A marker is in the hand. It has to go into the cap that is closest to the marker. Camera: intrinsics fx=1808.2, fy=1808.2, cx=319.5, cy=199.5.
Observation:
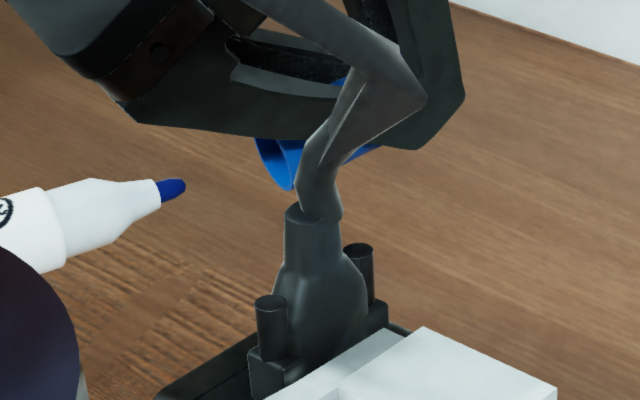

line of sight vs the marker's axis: 71 deg
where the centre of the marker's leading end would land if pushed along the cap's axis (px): [263, 147]
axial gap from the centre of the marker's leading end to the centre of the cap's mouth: 17 mm
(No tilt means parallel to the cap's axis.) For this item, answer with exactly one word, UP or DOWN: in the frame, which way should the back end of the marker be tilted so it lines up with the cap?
DOWN
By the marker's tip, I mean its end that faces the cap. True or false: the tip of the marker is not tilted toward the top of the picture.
True
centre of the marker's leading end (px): [185, 184]
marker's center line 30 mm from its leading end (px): [37, 230]
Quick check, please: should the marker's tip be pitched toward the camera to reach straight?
Yes
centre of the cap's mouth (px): [271, 155]
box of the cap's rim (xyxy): [254, 122, 289, 187]
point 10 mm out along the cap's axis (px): [226, 176]
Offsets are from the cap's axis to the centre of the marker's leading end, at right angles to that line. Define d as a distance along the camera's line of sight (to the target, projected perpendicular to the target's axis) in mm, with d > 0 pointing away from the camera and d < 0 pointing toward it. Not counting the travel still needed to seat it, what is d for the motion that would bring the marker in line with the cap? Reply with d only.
-3
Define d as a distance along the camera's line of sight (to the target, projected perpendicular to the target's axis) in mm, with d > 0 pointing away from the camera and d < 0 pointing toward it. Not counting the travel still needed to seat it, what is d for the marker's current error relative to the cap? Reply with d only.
3
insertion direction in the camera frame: [0.86, -0.42, 0.30]
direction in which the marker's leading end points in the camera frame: [0.87, -0.29, 0.39]
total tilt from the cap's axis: 9 deg
